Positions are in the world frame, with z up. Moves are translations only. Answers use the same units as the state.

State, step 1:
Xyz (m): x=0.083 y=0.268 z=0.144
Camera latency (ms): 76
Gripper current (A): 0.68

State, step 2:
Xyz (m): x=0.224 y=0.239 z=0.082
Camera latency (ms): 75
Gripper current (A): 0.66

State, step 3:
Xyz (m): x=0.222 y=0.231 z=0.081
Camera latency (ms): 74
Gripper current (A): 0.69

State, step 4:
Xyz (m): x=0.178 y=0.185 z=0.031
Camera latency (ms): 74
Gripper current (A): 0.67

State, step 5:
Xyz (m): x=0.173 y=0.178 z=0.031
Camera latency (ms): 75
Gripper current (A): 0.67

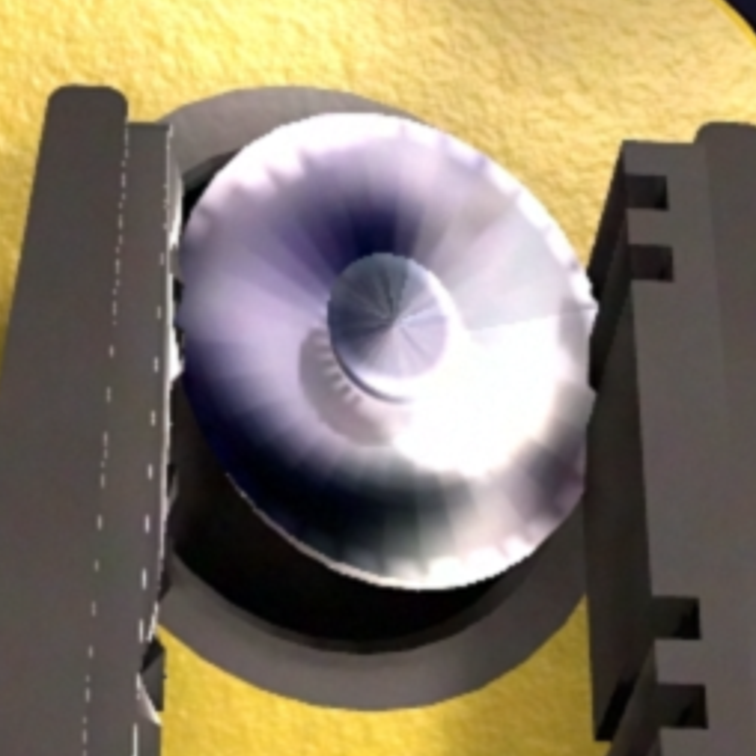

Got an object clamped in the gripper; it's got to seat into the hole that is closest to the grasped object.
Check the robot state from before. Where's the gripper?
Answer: x=0.173 y=0.178 z=0.031
